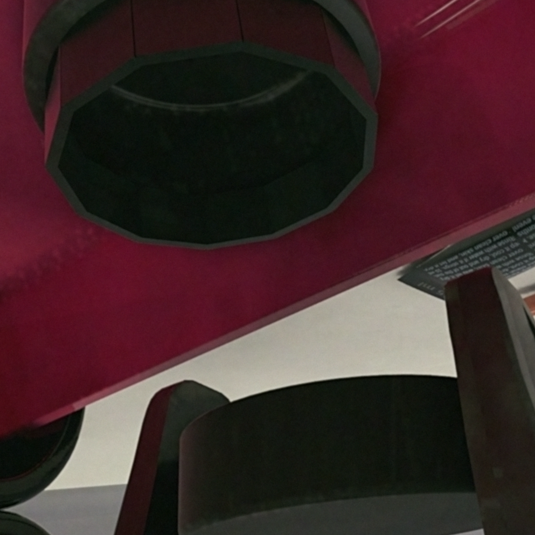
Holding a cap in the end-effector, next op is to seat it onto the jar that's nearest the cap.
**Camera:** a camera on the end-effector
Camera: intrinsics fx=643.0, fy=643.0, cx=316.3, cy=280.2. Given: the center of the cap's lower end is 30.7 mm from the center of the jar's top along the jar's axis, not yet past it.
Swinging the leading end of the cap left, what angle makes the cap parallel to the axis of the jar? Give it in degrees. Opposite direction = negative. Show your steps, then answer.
Leading end at (350, 431)
10 mm back along its center line: (358, 504)
If it were straight, that would be at (364, 503)
The difference has a component of 6.6 px left
At about 7.37 px/mm, that's 6.6 / 7.37 = 0.9 mm
Its tail end leans asin(0.9 / 10) = 5° that way, so its leading end points right
Answer: 5
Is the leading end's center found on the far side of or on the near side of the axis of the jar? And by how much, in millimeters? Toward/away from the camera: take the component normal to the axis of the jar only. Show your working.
Leading end at (350, 431), jar at (220, 167)
Gap along the axis ≈ 30.7 mm
Pushed straight on, it lands at (313, 245)
Its miss has a component of 90.3 px to the far side
Scale that way ≈ 3.69 px/mm
Offset = 90.3 / 3.69 = 24.5 mm
Answer: far side, 24.5 mm
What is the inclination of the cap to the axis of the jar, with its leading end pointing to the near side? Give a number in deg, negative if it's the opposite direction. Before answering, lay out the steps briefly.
If it were straight, the cap would be seen about 78° from end-on
It's seen about 75° from end-on
Its tail end leans 78 - 75 = 3° to the near side, so its leading end points to the far side
Answer: -3
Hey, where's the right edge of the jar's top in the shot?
(380, 142)
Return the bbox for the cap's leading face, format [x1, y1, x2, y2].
[180, 370, 519, 470]
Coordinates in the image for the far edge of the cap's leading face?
(348, 467)
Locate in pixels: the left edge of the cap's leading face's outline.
(184, 446)
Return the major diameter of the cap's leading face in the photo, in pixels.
342 px
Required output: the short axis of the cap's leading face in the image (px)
94 px
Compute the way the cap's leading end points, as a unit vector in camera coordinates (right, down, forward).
[-0.08, -0.87, 0.48]
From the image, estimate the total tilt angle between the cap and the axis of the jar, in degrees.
6°
